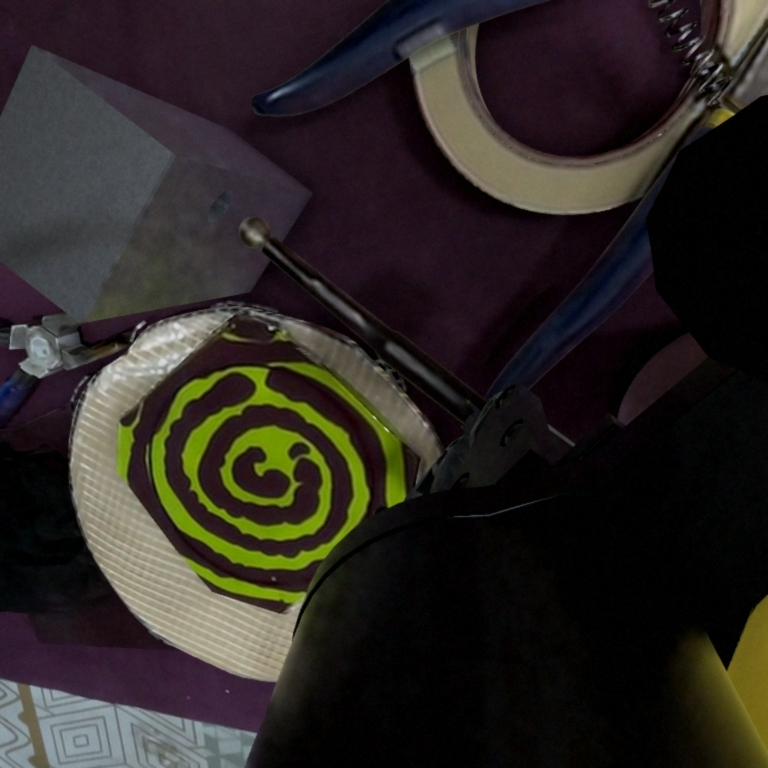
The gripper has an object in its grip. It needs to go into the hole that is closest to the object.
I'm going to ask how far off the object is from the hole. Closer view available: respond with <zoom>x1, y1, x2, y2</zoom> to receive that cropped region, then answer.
<zoom>180, 130, 340, 290</zoom>
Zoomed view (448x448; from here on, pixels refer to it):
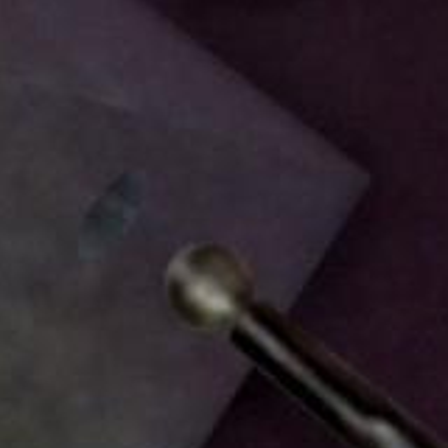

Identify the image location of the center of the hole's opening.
x=112, y=214

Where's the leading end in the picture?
x=175, y=259

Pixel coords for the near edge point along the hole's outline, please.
x=95, y=201

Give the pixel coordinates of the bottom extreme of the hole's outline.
x=82, y=257

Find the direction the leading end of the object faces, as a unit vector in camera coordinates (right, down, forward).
[-0.78, -0.62, -0.07]

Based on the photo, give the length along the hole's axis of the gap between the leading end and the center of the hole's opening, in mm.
7.2 mm

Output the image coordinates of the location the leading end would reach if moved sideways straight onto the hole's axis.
x=165, y=255

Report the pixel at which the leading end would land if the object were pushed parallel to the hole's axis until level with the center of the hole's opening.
x=123, y=219

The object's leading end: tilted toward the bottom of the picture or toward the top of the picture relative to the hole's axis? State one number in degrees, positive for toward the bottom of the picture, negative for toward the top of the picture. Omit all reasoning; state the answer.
-1

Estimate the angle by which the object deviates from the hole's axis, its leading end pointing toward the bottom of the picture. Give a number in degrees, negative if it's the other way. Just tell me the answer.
-1

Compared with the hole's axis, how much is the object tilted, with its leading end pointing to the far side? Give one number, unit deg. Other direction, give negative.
-5

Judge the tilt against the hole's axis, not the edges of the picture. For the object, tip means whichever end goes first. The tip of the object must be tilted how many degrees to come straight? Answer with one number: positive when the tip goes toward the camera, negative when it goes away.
-5°

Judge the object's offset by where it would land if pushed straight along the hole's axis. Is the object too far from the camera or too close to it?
Too far from the camera, by 2.9 mm.

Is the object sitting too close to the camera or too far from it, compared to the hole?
Too far
